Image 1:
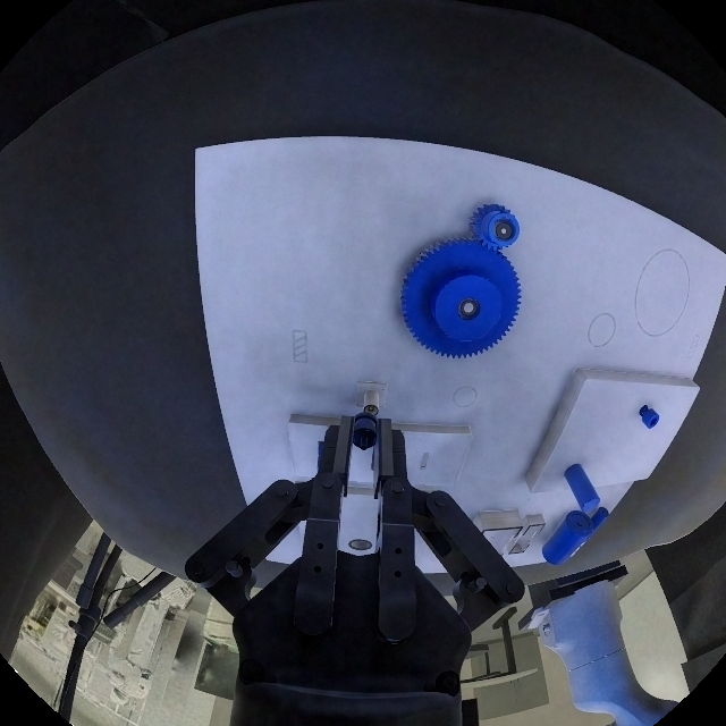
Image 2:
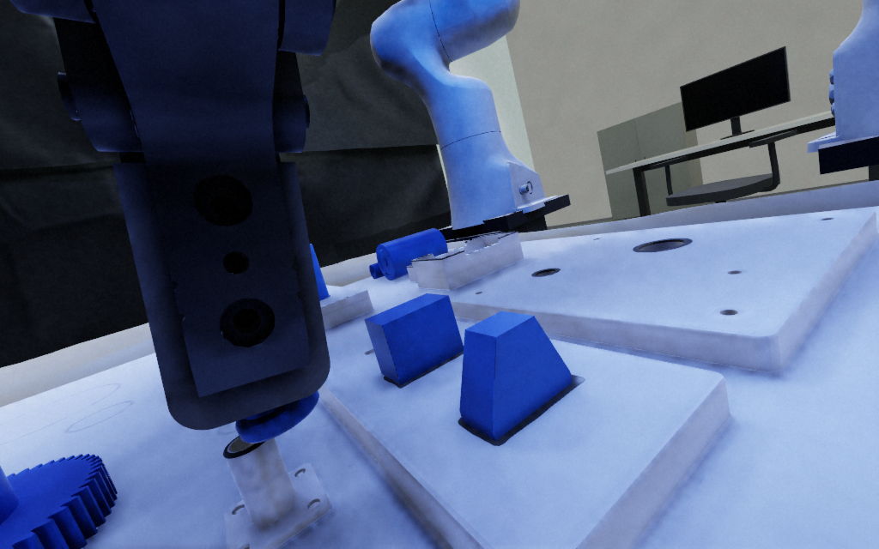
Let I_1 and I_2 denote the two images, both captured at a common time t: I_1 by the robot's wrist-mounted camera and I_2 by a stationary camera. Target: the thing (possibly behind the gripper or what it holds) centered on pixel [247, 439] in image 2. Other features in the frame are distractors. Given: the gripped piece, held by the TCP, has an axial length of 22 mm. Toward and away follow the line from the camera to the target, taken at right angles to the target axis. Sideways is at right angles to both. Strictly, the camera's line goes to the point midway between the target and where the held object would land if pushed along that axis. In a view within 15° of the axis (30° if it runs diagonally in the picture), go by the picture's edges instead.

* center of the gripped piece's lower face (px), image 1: [365, 422]
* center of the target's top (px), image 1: [370, 411]
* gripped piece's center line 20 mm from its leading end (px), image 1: [363, 444]
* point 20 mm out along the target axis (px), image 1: [370, 434]
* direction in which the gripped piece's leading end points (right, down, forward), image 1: [0.04, -0.40, 0.91]
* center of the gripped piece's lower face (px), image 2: [282, 416]
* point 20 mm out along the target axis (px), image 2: [207, 341]
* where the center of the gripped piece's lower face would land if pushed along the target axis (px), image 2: [286, 425]
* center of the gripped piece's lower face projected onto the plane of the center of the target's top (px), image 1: [365, 420]
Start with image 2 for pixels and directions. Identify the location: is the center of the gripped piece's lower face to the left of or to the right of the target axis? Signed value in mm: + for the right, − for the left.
7
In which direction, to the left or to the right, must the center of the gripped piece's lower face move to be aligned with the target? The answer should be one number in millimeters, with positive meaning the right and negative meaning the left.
-7
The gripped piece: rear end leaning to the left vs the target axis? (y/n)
yes
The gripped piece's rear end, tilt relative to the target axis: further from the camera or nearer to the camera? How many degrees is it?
0°
